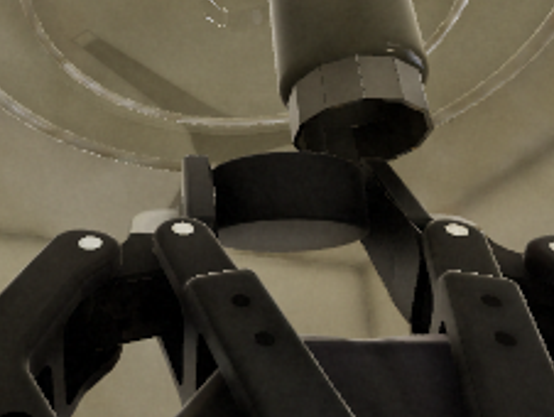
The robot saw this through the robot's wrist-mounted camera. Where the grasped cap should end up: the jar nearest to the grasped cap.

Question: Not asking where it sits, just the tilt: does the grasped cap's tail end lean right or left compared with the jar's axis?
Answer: left
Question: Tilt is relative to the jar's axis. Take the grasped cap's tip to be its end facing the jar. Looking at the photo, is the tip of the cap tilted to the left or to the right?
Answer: To the right.
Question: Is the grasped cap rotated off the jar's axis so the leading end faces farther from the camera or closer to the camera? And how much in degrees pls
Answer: closer, 8.8°
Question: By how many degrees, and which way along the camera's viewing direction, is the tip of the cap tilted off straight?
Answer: 8.8° toward the camera
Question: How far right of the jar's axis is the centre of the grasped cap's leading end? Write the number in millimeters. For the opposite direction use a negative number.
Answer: -23
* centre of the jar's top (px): [361, 136]
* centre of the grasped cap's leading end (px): [282, 176]
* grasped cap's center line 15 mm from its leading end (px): [285, 230]
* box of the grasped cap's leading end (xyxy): [204, 148, 362, 197]
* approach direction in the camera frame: [0.00, -0.84, 0.54]
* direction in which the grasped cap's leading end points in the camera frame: [0.01, -0.92, 0.40]
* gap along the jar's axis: 8 mm
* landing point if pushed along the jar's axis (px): [279, 149]
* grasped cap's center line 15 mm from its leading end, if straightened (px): [287, 227]
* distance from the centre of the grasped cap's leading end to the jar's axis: 23 mm
